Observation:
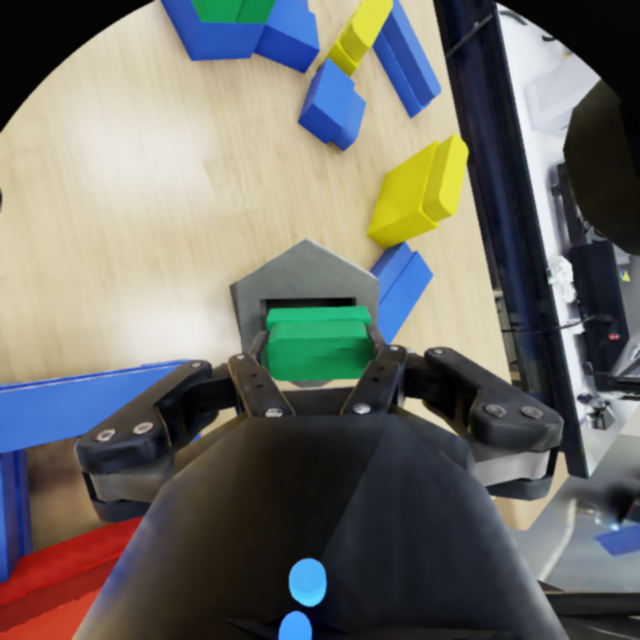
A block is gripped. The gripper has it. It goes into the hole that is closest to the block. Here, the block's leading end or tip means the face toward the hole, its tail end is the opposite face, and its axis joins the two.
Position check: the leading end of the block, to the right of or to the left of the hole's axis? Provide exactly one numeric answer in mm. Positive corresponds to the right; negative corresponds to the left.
7.0
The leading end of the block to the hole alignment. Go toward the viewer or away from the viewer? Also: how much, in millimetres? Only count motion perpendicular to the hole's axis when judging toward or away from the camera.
toward, 2.5 mm
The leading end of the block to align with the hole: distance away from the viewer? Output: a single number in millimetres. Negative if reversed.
-2.5
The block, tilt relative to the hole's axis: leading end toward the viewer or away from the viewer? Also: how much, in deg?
toward, 7°
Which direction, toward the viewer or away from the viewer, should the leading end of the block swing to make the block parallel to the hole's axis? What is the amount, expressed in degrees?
away, 7°
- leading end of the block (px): [318, 328]
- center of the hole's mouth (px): [308, 321]
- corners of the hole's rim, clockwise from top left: [259, 299], [356, 297], [355, 343], [262, 345]
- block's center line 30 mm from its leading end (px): [319, 351]
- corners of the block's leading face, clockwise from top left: [269, 308], [366, 306], [364, 347], [273, 350]
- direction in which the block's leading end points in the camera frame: [-0.02, -0.41, 0.91]
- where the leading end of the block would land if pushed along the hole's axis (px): [318, 325]
